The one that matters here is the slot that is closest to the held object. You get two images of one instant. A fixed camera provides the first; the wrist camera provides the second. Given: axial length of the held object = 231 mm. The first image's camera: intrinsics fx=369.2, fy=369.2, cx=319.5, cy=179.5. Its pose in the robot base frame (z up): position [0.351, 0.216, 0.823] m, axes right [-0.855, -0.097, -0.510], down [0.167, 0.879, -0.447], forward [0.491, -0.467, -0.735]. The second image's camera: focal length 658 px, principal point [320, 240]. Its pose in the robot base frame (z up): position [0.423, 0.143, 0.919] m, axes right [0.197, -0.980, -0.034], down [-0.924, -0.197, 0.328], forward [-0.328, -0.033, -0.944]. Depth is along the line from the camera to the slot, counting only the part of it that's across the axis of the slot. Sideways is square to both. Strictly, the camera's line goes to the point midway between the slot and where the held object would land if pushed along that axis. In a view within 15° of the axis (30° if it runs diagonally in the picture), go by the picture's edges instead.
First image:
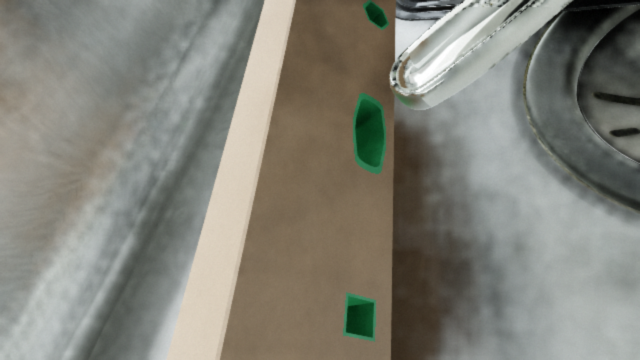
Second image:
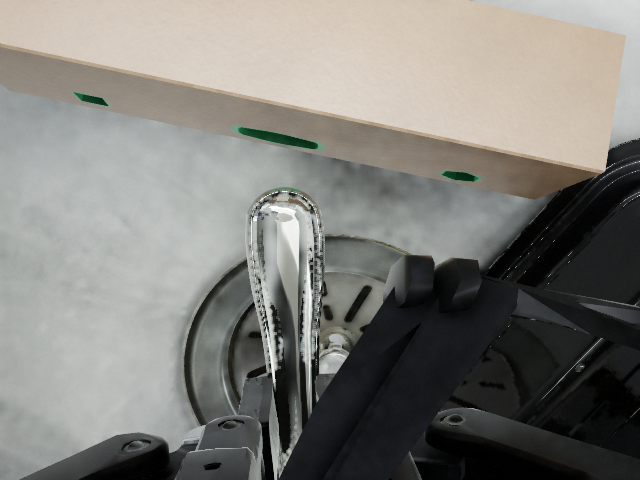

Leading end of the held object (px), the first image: [396, 94]
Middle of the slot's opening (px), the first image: [370, 131]
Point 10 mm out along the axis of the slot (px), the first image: [395, 115]
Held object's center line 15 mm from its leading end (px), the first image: [446, 55]
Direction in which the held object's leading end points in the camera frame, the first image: [-0.70, 0.49, 0.53]
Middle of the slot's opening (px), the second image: [278, 138]
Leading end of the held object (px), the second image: [282, 186]
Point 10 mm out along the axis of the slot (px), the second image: [270, 174]
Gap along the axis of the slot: 13.0 mm
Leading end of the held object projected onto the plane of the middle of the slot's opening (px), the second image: [292, 138]
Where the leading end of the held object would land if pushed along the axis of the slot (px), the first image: [363, 117]
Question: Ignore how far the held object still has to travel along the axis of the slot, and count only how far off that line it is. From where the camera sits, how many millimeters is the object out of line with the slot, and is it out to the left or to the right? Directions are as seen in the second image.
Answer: 3.6 mm, to the right
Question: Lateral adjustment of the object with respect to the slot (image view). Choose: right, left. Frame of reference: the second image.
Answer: Left
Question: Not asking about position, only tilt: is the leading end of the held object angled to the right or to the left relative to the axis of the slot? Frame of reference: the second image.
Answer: Left
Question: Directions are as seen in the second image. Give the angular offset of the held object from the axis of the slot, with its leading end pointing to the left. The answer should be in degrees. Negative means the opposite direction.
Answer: 15
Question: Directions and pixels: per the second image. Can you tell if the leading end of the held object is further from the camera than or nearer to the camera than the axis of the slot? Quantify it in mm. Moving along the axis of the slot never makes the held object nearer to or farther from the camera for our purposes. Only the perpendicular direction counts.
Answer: Nearer, 2.8 mm
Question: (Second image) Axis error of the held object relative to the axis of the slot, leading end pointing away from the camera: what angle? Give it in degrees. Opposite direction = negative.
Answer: -9
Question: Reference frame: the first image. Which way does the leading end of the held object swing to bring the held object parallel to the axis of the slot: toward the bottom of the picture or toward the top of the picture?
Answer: Up
